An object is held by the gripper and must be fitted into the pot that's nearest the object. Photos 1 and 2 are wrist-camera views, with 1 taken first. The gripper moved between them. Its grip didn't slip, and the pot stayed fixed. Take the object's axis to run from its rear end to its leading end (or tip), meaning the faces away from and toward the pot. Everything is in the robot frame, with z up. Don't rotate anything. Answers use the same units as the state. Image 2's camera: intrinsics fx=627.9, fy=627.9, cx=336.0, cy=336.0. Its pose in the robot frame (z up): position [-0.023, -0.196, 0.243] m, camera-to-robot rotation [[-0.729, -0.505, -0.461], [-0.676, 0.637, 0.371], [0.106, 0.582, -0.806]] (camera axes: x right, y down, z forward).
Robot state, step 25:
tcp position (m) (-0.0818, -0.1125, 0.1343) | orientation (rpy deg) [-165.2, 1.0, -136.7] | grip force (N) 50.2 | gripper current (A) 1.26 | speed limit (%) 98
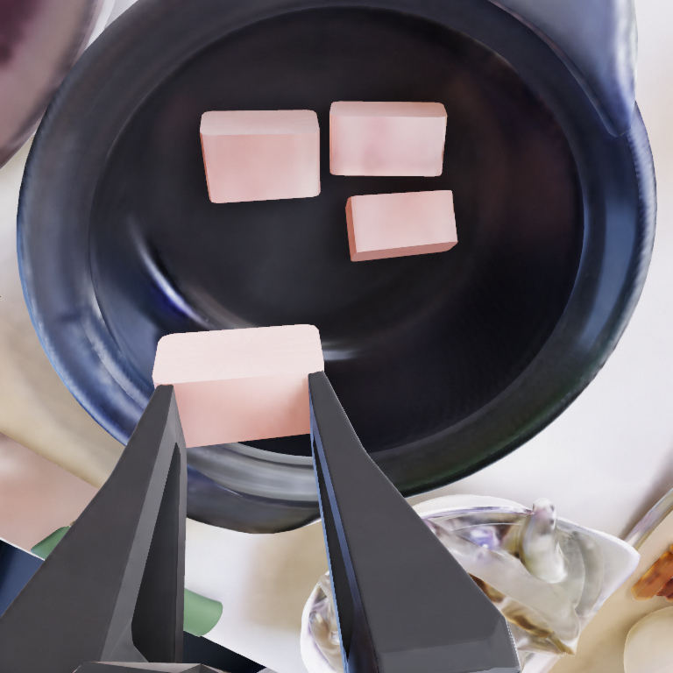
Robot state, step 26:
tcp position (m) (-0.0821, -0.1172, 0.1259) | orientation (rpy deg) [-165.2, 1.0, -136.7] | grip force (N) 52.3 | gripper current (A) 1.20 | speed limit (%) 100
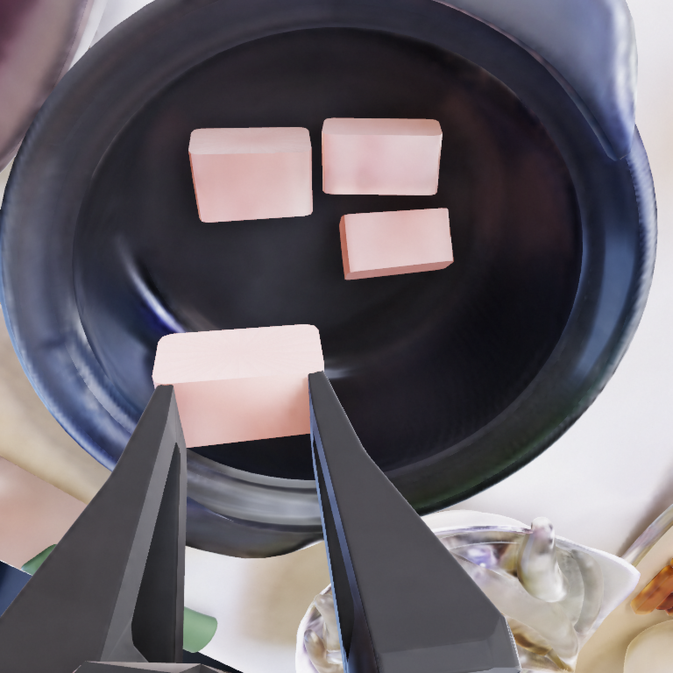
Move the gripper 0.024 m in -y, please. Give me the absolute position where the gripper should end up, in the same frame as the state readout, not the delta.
(-0.0821, -0.1412, 0.1259)
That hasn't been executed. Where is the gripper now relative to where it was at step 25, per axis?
(-0.0003, -0.0047, -0.0084)
